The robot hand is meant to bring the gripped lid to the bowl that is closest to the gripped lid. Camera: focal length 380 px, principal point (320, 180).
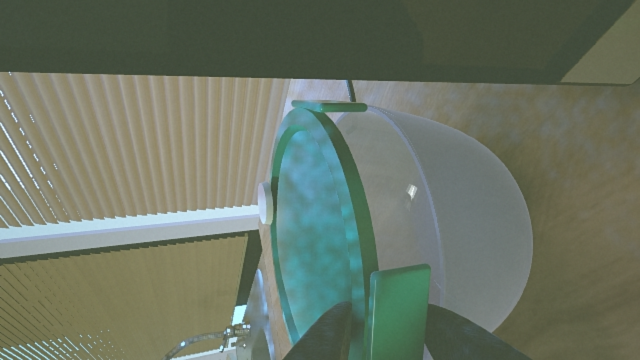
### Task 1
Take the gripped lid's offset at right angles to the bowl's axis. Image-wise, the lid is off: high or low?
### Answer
Low
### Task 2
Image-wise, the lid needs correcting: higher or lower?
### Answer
Higher
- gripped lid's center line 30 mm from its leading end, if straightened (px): (289, 250)
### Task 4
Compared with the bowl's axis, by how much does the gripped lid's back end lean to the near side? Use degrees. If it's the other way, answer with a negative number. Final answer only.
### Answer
0.7
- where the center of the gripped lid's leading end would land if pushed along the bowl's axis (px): (354, 242)
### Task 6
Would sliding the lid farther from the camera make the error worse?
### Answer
Yes
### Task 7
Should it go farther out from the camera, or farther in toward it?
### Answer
Farther in toward the camera, 7 mm.
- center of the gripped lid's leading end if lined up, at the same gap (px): (348, 241)
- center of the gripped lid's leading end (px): (343, 243)
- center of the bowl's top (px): (359, 239)
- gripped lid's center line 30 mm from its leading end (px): (289, 250)
